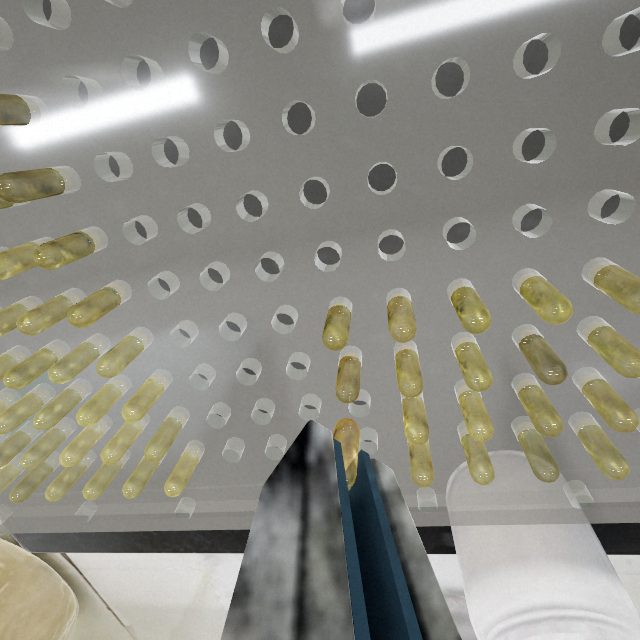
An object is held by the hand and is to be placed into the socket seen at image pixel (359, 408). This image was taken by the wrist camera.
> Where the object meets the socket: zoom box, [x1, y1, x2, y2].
[270, 280, 460, 470]
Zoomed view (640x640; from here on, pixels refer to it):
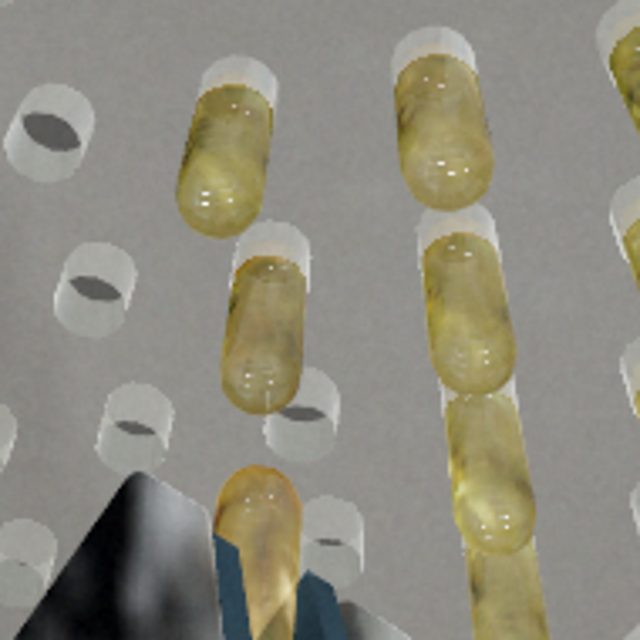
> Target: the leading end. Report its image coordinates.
(261, 480)
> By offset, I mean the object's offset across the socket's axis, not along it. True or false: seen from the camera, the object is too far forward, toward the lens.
True
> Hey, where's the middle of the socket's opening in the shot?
(300, 434)
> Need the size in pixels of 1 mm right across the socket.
11.6
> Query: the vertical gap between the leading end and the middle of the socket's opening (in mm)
17 mm
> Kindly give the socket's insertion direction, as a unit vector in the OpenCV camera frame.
[0.13, -0.45, 0.88]
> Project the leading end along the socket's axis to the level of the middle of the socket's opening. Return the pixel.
(274, 337)
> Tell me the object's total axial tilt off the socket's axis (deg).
2.5°
